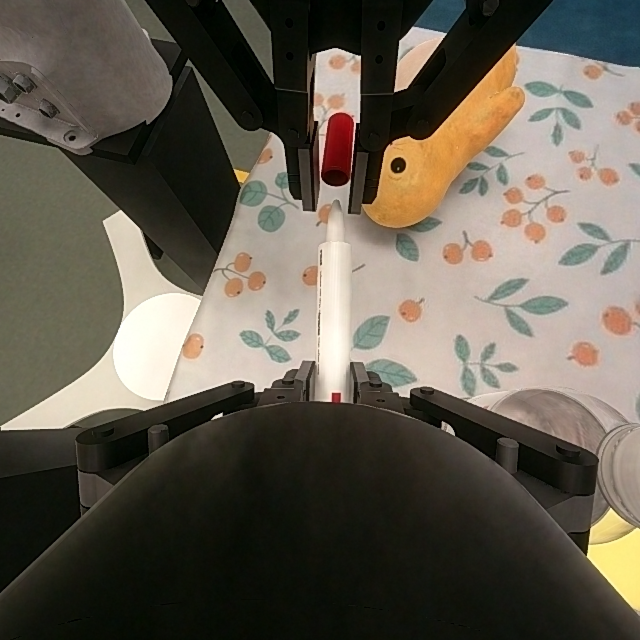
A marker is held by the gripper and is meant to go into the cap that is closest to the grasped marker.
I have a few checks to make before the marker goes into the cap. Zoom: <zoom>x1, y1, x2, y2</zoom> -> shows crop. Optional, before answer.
<zoom>290, 120, 400, 230</zoom>
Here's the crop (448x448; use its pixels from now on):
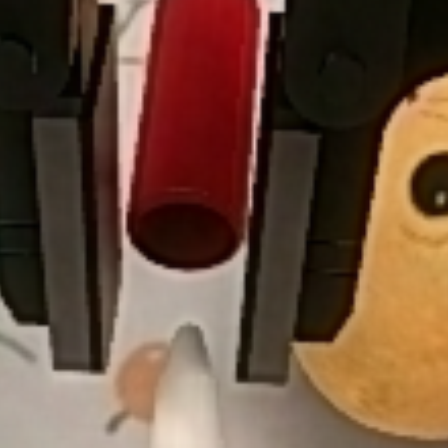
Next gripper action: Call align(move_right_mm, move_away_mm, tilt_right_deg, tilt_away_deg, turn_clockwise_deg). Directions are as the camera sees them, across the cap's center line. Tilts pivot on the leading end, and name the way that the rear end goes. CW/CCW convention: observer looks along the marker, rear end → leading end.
align(-1.7, 0.1, -4, -7, 0)
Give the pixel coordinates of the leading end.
[188, 328]
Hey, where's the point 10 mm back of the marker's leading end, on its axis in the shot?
[187, 400]
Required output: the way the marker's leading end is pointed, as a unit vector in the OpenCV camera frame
[0.03, -0.99, 0.14]
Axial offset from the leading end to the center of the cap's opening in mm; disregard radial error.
13.9 mm
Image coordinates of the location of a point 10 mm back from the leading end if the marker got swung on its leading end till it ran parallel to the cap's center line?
[182, 395]
